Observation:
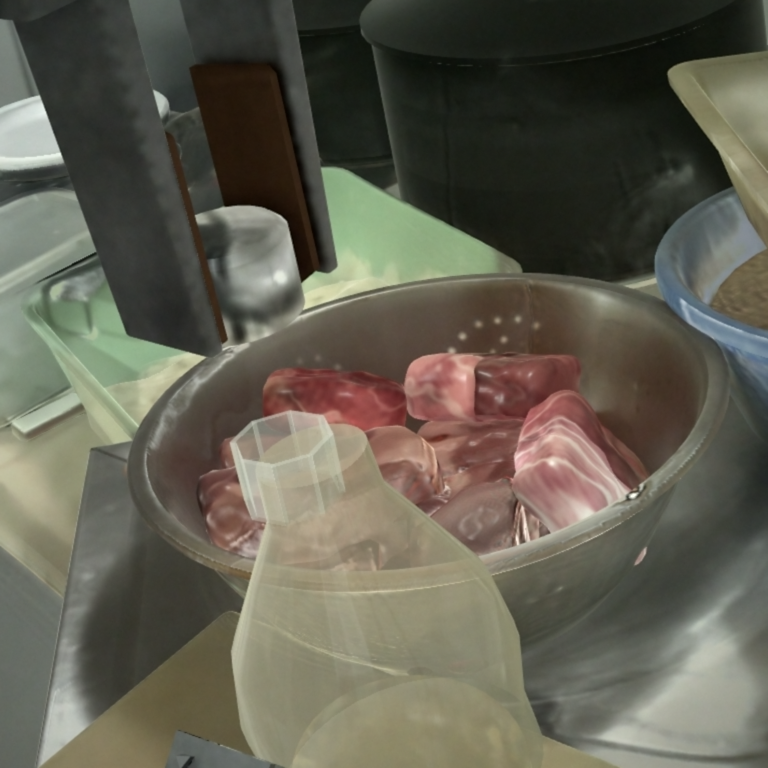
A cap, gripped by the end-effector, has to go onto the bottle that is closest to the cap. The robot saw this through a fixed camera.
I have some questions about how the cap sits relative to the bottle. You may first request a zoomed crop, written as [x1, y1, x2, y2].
[100, 230, 460, 590]
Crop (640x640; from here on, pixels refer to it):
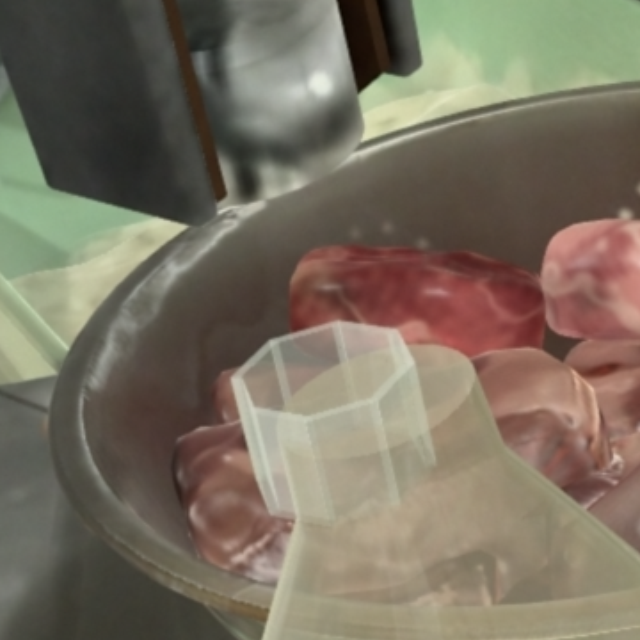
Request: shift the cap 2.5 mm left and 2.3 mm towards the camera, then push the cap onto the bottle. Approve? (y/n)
No. That move goes the wrong way. Move the cap 2.5 mm right and 2.3 mm towards the camera. Then slide it straight on.
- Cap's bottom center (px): [247, 147]
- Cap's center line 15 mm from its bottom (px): [220, 40]
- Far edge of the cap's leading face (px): [236, 96]
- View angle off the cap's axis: 63 degrees
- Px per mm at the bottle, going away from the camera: 3.9
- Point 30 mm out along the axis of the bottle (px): [273, 169]
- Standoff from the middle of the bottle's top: 32.7 mm
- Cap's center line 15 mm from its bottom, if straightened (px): [221, 39]
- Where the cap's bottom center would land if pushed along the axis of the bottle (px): [300, 365]
